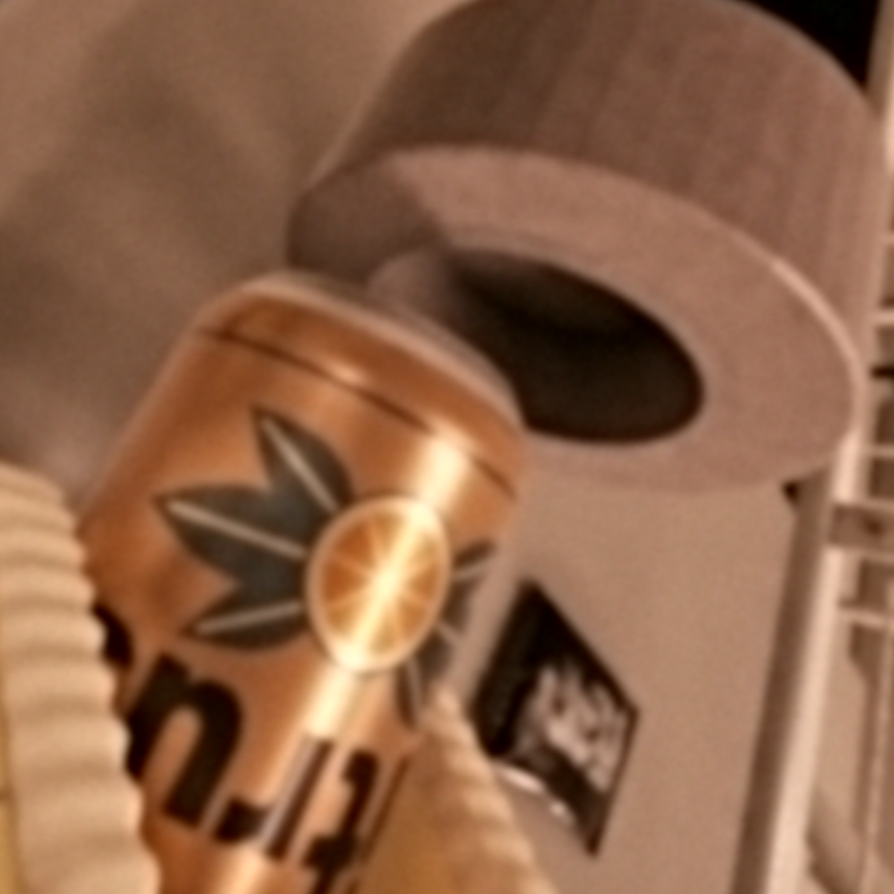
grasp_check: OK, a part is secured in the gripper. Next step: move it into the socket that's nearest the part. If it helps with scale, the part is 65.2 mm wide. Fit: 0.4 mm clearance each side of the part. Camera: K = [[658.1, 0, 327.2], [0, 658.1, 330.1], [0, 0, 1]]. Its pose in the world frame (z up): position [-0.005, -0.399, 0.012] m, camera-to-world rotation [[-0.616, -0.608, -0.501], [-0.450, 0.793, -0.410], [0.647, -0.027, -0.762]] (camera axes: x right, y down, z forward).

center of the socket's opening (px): (518,359)
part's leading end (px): (382,349)
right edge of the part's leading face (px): (516,412)
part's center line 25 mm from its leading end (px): (321,470)
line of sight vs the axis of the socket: 61 degrees
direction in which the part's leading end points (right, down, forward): [0.46, -0.85, 0.27]
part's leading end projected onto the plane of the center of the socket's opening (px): (411,292)
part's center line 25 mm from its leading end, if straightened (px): (321,466)

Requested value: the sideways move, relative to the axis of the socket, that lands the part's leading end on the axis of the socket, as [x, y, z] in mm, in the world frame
[-22.5, 0.0, 12.1]

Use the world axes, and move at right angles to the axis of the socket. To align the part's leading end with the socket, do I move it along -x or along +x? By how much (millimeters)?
22.5 mm -x

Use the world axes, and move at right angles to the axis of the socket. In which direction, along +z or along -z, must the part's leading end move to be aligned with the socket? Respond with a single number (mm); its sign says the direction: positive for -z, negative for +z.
-12.1

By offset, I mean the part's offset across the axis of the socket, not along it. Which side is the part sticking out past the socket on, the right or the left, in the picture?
left

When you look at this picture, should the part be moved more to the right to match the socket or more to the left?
right

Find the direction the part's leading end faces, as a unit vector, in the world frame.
[0.10, -0.99, 0.11]

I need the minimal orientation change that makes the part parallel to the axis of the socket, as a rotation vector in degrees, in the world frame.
[7, 0, -6]

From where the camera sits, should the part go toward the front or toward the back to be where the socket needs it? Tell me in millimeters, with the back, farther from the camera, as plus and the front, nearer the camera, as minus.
+7.3 mm

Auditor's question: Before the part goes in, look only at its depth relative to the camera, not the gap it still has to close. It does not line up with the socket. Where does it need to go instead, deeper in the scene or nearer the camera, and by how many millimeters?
Deeper in the scene, 7.3 mm

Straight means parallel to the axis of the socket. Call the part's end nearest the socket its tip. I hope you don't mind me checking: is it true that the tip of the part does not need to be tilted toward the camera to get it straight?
Yes

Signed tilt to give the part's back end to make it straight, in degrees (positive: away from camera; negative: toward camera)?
-9°
